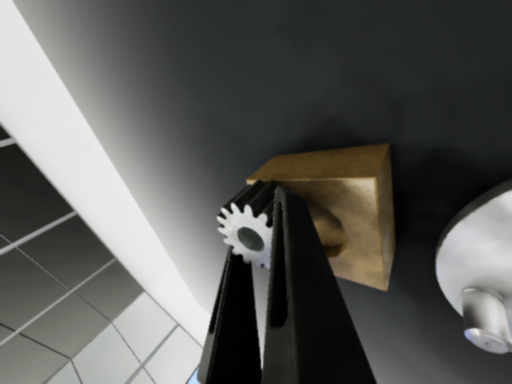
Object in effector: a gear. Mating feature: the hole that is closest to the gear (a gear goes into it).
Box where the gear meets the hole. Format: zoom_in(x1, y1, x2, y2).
zoom_in(160, 80, 390, 310)
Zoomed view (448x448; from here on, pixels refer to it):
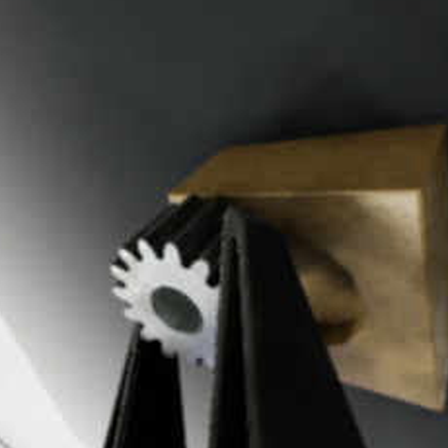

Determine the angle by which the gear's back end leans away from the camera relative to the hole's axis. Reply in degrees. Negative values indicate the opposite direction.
-7

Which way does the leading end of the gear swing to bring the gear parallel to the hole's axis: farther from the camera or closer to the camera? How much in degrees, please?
Closer, 7°

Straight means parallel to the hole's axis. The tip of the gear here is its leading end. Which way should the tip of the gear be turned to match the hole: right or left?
Right

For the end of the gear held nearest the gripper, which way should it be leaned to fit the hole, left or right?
left

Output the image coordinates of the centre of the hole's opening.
(284, 290)

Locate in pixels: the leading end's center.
(220, 256)

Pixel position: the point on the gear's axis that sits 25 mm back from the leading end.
(175, 311)

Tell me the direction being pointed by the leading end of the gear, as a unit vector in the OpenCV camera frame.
[0.51, -0.48, 0.72]

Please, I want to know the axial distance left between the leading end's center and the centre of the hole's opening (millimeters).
4.4 mm

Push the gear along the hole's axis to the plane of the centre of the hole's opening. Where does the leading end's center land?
(227, 247)

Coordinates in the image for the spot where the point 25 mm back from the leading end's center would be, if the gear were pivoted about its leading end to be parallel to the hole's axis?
(169, 314)

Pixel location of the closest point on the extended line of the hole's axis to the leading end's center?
(278, 300)
